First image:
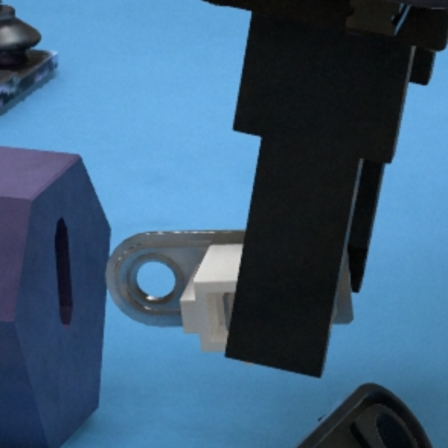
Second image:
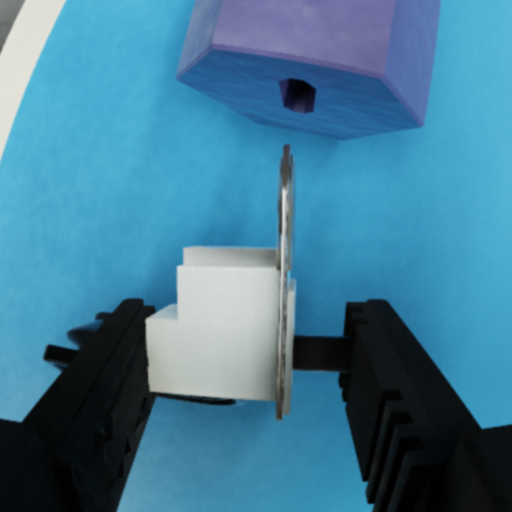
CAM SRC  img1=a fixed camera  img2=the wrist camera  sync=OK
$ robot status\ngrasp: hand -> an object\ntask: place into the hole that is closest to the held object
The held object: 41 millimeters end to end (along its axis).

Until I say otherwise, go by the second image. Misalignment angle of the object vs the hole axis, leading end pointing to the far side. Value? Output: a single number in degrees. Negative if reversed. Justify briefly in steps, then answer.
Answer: If it were straight, the object would be seen about 82° from end-on
It's seen about 79° from end-on
Its back end leans 82 - 79 = 3° to the near side, so its leading end points to the far side
Answer: 3

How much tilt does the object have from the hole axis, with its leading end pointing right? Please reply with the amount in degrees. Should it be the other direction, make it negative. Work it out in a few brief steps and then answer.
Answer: Leading end at (287, 145)
30 mm back along its center line: (284, 337)
If it were straight, that would be at (249, 330)
The difference has a component of 34.8 px right
At about 6.23 px/mm, that's 34.8 / 6.23 = 5.6 mm
Its back end leans asin(5.6 / 30) = 11° that way, so its leading end points left
Answer: -11

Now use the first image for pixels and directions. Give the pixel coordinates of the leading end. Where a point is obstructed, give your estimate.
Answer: (106, 280)

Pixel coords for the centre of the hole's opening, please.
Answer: (63, 273)

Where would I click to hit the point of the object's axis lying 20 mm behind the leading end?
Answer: (224, 278)

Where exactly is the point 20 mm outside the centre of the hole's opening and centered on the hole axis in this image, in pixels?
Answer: (174, 286)

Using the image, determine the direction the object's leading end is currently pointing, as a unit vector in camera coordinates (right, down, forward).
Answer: [-0.98, 0.02, 0.20]

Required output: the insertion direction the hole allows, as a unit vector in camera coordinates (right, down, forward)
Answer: [-0.93, -0.10, 0.35]

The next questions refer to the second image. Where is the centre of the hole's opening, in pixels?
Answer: (298, 98)

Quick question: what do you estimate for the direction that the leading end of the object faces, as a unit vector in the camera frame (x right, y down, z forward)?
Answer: [0.02, -0.99, -0.12]

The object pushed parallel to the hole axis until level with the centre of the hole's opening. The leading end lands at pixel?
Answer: (297, 98)

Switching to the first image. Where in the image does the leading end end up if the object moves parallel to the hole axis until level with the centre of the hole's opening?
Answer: (63, 275)

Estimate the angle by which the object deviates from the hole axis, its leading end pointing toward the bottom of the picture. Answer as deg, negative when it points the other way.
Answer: 8
